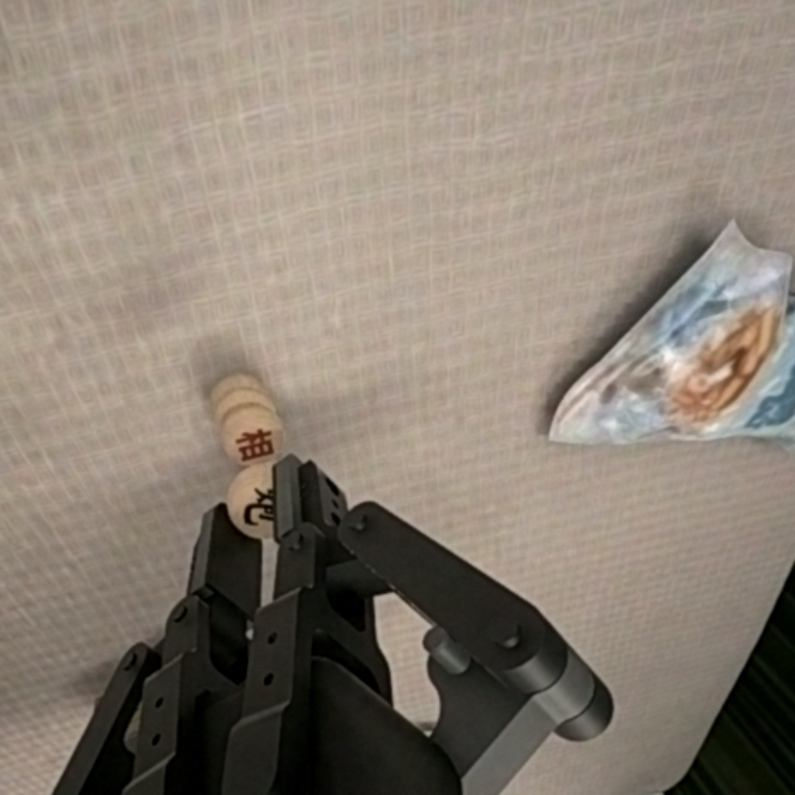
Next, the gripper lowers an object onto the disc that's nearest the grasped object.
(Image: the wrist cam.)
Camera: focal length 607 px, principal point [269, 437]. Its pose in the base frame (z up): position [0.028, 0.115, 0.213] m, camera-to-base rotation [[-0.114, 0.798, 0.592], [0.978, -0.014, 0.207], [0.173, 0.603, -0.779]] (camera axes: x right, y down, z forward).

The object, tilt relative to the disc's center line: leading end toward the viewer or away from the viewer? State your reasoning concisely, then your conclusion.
Leading end at [266, 492]
10 mm back along its center line: [264, 509]
If it were straight, that would be at [272, 513]
The difference has a component of 4.7 px toward the viewer
At about 2.23 px/mm, that's 4.7 / 2.23 = 2.1 mm
Its tail end leans asin(2.1 / 10) = 12° that way, so its leading end points away from the viewer
Final answer: away
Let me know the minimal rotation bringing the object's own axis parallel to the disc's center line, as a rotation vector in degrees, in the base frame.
[-15, 8, 0]
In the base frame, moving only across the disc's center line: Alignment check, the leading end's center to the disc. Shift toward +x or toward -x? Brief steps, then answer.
Move to the right ≈ 0.2 mm, along [-0.29, 0.96, 0.00]
Move away from the viewer ≈ 7.1 mm, along [0.96, 0.29, 0.00]
x: 0.2 × -0.29 + 7.1 × 0.96 = 6.8 mm
Final answer: +x
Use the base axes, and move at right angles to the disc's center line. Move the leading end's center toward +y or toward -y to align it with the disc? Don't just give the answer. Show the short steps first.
Move to the right ≈ 0.2 mm, along [-0.29, 0.96, 0.00]
Move away from the viewer ≈ 7.1 mm, along [0.96, 0.29, 0.00]
y: 0.2 × 0.96 + 7.1 × 0.29 = 2.3 mm
Final answer: +y
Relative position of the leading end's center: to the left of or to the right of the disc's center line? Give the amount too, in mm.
0.2 mm left
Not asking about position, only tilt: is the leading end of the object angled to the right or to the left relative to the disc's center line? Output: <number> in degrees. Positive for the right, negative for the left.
12
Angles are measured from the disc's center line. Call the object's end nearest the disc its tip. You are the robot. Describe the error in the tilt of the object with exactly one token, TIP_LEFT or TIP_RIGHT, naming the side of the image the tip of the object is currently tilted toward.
TIP_RIGHT
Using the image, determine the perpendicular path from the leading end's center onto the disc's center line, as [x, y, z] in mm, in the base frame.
[6.7, 2.3, 0.0]
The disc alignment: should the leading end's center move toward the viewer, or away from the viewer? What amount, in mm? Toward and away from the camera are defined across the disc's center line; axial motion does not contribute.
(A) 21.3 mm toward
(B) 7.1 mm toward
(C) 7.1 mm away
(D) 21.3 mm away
C
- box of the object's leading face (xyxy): [231, 461, 302, 521]
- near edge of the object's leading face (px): [260, 461]
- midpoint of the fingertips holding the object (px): [267, 513]
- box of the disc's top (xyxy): [225, 419, 284, 467]
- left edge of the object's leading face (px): [232, 497]
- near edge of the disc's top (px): [249, 420]
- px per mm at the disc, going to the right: 2.6
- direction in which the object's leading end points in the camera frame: [0.07, -0.47, 0.88]
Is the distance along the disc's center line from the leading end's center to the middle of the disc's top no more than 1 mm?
no
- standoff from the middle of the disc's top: 34.6 mm
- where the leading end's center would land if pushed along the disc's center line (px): [251, 430]
